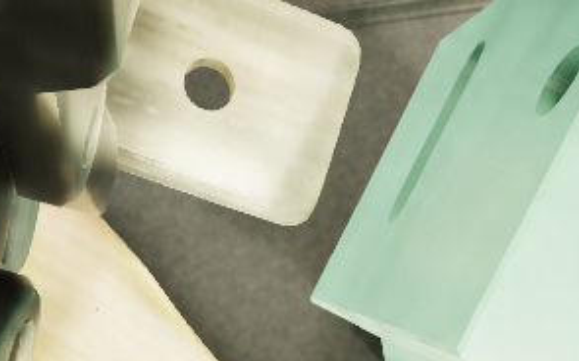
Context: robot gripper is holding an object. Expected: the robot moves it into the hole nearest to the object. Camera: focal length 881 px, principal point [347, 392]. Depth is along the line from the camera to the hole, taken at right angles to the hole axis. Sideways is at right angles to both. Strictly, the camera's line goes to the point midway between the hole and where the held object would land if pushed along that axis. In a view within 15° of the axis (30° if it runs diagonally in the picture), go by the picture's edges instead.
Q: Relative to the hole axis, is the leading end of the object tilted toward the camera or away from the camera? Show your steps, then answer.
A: If it were straight, the object would be seen about 84° from end-on
It's seen about 77° from end-on
Its back end leans 84 - 77 = 7° toward the camera, so its leading end points away from the camera
Answer: Away
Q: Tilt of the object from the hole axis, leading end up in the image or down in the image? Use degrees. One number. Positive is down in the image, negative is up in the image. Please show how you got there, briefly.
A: Leading end at [335, 135]
20 mm back along its center line: [190, 80]
If it were straight, that would be at [199, 57]
The difference has a component of 23.6 px down in the image
At about 8.07 px/mm, that's 23.6 / 8.07 = 2.9 mm
Its back end leans asin(2.9 / 20) = 8° that way, so its leading end points up in the image
Answer: -8
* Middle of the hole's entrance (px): [435, 132]
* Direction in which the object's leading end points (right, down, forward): [0.91, 0.26, 0.32]
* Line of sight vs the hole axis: 78°
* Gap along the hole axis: 12.2 mm
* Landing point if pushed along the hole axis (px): [412, 180]
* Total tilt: 11°
